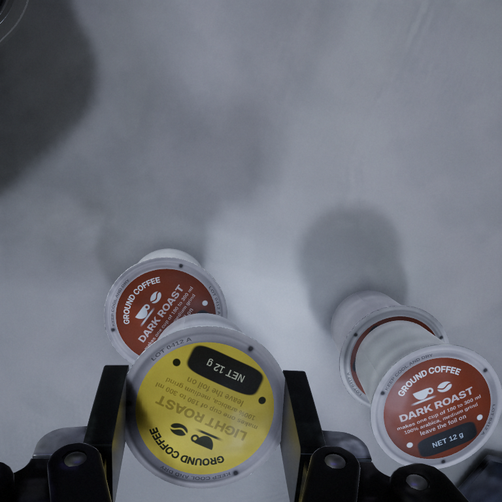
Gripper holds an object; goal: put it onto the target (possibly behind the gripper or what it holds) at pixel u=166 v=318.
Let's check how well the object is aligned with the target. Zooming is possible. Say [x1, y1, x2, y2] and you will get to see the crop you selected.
[60, 252, 310, 502]
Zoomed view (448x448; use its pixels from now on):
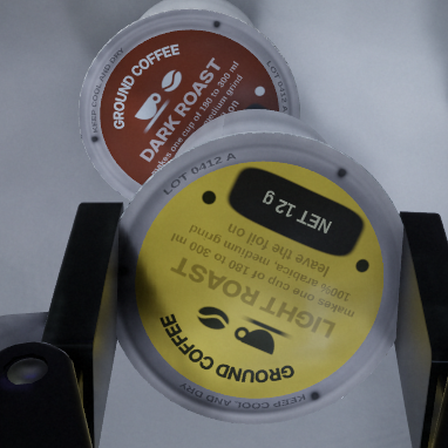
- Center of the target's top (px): [190, 118]
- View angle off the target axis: 20°

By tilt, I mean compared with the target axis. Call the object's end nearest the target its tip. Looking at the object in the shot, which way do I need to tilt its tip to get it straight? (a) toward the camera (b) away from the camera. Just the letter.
a

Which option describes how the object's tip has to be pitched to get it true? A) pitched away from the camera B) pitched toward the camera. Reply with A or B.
B
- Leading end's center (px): [254, 195]
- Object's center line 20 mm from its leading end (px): [257, 229]
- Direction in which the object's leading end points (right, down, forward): [-0.10, -0.13, 0.99]
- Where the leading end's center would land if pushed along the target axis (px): [251, 144]

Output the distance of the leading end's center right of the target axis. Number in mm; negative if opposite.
14

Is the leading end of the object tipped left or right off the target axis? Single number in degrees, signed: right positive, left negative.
1

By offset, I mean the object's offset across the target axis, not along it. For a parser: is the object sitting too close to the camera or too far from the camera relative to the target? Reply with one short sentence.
It is too far from the camera.

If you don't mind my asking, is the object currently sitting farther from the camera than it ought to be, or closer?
farther
